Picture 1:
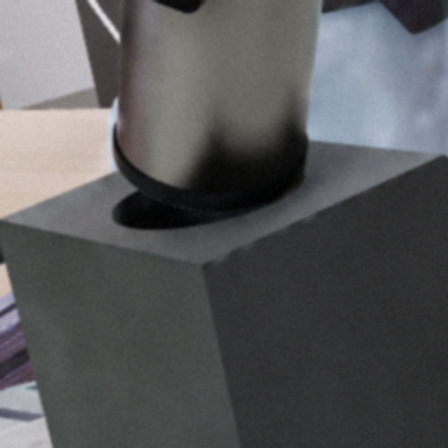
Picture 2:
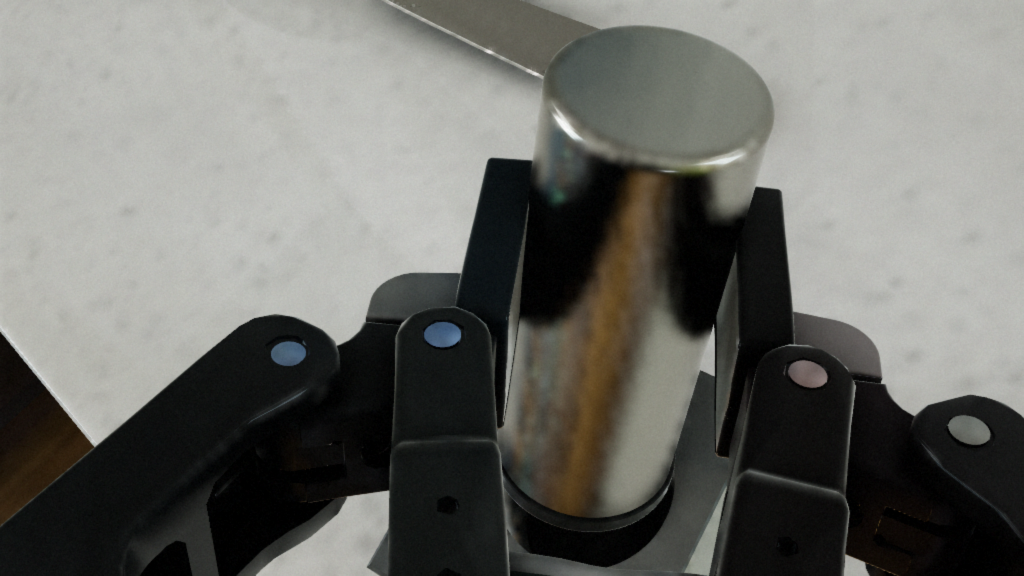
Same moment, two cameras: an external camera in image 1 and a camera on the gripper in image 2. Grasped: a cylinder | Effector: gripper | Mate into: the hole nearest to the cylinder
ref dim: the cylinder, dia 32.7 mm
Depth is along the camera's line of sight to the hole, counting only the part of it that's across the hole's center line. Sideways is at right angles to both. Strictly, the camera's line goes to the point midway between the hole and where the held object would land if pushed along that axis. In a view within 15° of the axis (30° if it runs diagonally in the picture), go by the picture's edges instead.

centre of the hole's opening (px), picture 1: (206,194)
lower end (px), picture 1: (209,152)
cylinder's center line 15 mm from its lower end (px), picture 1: (214,77)
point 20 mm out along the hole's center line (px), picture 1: (183,81)
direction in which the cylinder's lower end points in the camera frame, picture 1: [0.01, 0.74, 0.67]
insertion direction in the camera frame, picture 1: [0.23, 0.91, 0.33]
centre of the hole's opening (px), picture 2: (583,478)
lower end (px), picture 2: (582,455)
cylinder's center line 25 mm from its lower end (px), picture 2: (601,365)
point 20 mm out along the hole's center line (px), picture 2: (570,450)
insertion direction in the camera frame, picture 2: [0.17, 0.39, 0.91]
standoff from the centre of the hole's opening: 7.5 mm
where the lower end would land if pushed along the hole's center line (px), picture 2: (586,466)
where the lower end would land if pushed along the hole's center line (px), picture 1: (218,194)
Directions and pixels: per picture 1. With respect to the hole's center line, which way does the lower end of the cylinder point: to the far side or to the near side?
far side
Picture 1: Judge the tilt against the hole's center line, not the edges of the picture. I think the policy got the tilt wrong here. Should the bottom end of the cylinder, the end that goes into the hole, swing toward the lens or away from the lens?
toward
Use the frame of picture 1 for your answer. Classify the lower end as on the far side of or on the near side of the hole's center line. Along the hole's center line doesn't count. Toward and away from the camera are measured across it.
near side
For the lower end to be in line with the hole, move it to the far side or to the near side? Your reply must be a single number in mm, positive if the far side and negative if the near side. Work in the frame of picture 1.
1.6
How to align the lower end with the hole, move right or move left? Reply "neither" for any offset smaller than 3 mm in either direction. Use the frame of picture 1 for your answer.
neither
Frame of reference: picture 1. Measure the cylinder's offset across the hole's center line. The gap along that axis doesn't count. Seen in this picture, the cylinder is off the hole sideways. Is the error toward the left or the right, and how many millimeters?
Toward the right, 1.8 mm
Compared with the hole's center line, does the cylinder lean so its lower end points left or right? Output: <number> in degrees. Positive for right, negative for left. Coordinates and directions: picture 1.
-12.9
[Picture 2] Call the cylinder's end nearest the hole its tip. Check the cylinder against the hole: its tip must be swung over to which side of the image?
Right
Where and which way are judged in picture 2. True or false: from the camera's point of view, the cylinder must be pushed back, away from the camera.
False
